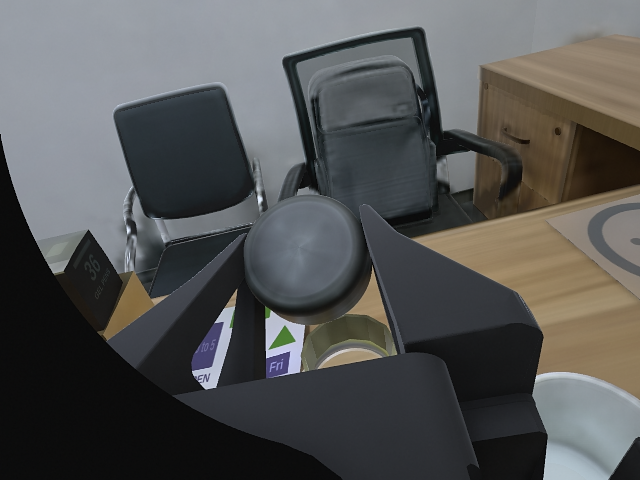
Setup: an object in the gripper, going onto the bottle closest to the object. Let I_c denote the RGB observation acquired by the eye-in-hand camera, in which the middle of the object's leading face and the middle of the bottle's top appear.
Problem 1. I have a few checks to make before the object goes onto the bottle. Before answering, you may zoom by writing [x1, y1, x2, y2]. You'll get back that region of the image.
[270, 150, 540, 420]
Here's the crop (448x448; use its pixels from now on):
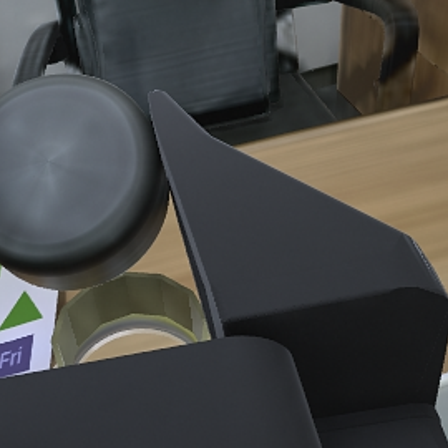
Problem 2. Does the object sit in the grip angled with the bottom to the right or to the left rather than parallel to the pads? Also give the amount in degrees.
Right, 1 degree
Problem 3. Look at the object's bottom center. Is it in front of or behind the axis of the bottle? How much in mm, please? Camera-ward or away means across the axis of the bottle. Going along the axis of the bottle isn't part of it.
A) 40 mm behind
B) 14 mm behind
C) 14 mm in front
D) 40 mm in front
B
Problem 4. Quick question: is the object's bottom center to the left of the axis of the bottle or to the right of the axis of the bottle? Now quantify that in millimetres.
Left, 5 mm
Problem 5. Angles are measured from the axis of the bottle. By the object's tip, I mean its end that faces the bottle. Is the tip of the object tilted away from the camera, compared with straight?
Yes
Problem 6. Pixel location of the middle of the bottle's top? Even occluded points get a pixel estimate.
x=128, y=331
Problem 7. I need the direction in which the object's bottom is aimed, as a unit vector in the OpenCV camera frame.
[0.23, 0.39, 0.89]
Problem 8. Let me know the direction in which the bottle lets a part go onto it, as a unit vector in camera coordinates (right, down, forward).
[0.18, 0.80, 0.57]
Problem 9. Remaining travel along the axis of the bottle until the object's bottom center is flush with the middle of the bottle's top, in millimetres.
31 mm
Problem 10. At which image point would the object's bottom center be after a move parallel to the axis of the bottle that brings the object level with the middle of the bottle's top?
x=96, y=290
